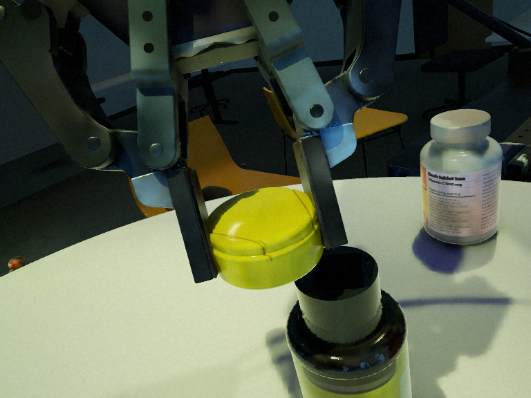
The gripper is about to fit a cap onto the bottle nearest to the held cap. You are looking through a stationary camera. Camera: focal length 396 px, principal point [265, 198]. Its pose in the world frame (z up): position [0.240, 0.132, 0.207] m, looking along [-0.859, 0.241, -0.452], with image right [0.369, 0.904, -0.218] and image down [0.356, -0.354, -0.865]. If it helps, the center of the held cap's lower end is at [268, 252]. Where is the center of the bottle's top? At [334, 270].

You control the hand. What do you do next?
Shift the cap 23 mm right and 4 mm to the far side. Then guide it straight on.
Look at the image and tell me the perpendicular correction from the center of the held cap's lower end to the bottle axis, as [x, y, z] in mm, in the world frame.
[4.1, 22.5, 0.0]
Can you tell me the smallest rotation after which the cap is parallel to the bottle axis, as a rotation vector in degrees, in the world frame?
[1, -1, 0]
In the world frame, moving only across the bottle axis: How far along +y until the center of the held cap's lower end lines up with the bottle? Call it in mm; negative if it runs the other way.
22
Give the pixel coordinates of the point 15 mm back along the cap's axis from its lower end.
[260, 217]
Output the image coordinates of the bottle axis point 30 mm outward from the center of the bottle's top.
[322, 204]
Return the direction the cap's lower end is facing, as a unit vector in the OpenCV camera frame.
[0.20, 0.87, 0.46]
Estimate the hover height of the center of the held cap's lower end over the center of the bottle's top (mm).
17 mm
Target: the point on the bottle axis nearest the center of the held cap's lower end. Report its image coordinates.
[327, 234]
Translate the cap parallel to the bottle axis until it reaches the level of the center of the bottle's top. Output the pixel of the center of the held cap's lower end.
[278, 288]
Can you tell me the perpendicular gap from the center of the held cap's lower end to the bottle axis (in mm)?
23 mm
